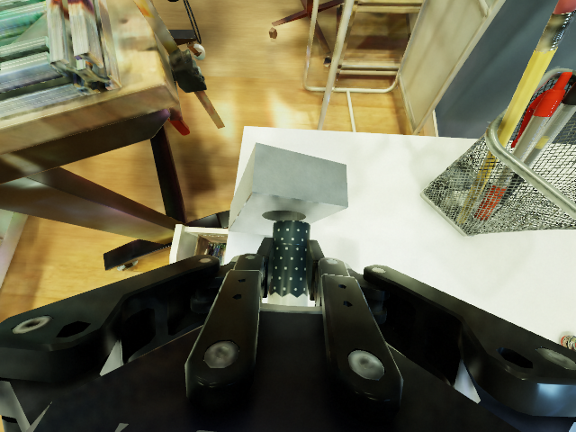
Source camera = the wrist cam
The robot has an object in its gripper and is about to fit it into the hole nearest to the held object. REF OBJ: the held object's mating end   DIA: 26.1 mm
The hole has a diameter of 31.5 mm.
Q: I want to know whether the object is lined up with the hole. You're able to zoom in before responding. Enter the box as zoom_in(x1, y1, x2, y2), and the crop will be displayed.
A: zoom_in(230, 190, 360, 320)
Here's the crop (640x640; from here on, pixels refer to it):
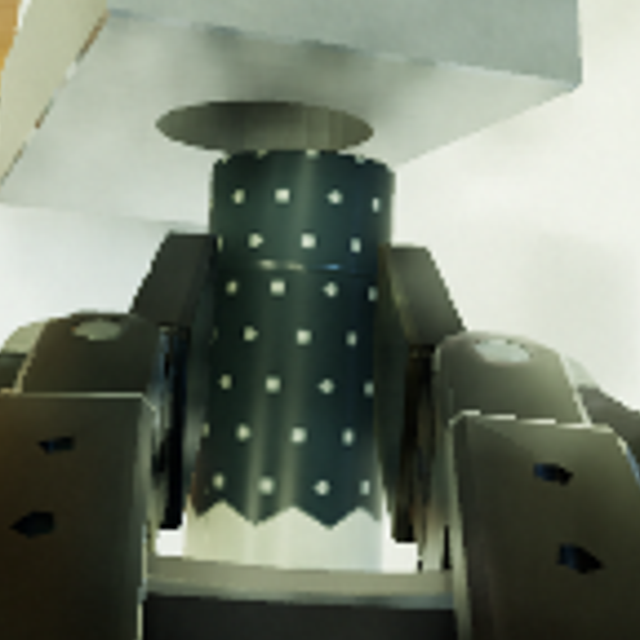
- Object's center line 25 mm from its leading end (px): (296, 347)
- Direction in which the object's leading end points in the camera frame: [0.04, -0.97, 0.24]
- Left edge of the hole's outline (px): (155, 127)
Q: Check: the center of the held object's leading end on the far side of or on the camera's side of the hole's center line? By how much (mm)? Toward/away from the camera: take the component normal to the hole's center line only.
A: Can't tell exactly from this view: probably between 11.0 mm to the camera's side and 0.0 mm. I'd look again from closer, or from another side.
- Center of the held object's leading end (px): (303, 168)
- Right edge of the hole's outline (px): (373, 134)
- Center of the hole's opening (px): (264, 131)
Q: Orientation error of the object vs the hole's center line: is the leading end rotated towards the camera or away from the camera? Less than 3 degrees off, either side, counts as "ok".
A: ok
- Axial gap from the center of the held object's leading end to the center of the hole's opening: 6.0 mm
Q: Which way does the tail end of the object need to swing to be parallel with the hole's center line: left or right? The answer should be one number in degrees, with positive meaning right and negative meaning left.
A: 1
